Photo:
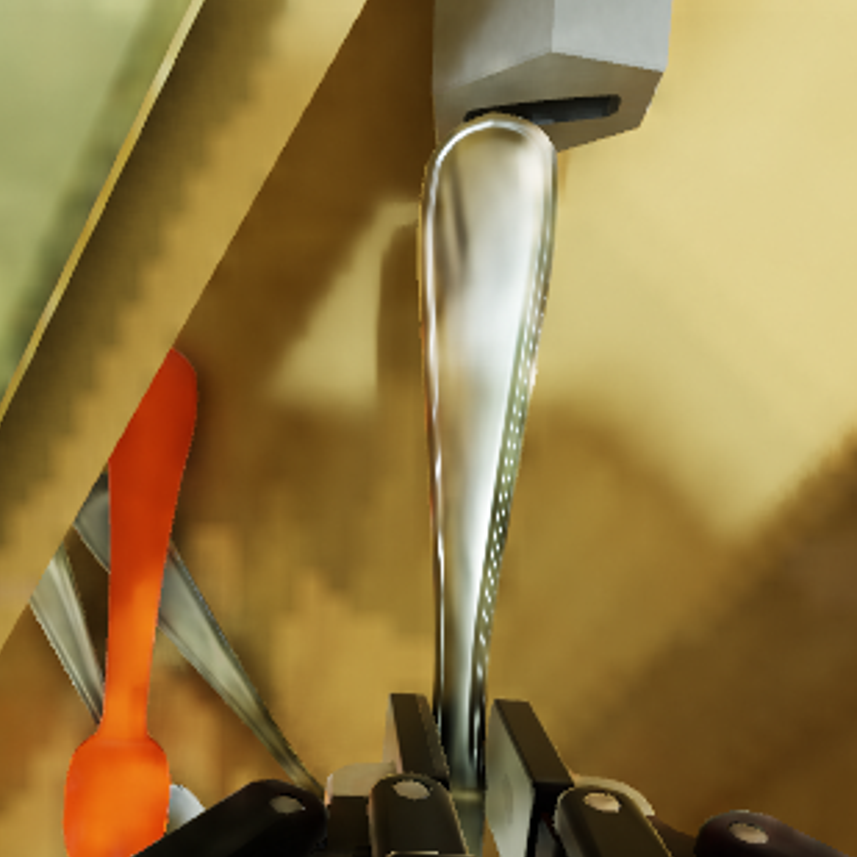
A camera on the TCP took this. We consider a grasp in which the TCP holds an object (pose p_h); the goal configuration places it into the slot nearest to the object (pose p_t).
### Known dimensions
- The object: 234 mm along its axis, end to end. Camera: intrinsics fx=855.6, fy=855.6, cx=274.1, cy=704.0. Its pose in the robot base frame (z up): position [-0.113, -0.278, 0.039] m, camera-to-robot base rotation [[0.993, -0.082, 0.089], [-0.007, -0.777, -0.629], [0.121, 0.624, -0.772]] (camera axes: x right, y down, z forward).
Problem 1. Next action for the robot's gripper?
Shift the object 7.8 mm right and 7.5 mm farther from the camera. Then guide it straight in.
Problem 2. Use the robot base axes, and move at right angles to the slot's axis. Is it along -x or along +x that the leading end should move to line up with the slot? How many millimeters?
9.9 mm +x
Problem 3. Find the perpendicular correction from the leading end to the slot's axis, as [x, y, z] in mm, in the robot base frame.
[9.9, -2.4, -3.6]
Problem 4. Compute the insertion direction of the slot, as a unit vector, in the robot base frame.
[0.06, 0.89, -0.45]
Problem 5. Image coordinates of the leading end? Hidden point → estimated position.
(492, 120)
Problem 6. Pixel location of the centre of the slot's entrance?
(540, 113)
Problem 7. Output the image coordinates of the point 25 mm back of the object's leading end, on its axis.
(483, 282)
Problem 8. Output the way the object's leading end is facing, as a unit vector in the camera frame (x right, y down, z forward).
[0.01, -0.98, -0.22]
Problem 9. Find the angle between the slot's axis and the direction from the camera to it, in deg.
68
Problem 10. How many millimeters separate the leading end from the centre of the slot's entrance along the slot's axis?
3.2 mm
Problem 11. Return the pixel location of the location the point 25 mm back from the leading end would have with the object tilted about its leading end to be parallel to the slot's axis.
(485, 282)
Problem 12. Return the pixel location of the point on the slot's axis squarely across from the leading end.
(539, 133)
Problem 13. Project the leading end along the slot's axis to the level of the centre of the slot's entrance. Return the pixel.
(493, 98)
